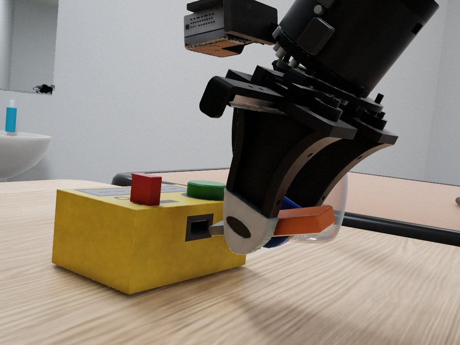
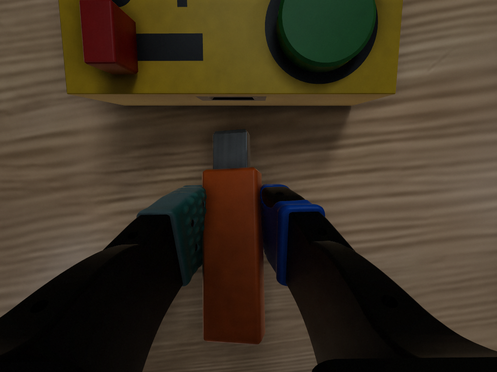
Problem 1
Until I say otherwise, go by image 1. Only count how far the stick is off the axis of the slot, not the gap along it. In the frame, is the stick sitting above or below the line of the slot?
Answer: Above

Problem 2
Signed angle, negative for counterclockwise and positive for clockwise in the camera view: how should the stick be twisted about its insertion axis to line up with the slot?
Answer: 11°

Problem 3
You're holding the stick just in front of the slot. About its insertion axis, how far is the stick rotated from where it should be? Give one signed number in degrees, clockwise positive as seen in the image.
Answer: -11°

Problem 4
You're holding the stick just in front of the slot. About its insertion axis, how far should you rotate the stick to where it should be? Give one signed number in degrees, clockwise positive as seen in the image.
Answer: +11°

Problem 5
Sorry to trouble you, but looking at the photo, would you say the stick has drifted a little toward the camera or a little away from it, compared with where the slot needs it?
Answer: toward

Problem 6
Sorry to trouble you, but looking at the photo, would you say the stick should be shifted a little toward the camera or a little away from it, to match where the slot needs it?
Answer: away

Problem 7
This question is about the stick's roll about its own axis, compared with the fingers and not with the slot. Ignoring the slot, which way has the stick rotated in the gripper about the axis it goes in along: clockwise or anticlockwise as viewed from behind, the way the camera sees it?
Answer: anticlockwise

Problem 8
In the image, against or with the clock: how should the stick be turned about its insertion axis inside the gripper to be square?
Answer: with the clock

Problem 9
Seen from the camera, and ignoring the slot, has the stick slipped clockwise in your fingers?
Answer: No

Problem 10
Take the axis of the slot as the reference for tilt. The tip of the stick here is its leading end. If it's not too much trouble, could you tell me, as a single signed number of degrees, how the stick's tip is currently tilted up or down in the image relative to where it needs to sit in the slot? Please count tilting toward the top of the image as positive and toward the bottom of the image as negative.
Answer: -15°

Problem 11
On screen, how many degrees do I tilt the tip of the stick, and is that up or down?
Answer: 15°, up

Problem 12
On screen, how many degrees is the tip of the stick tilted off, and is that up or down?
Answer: 15°, down
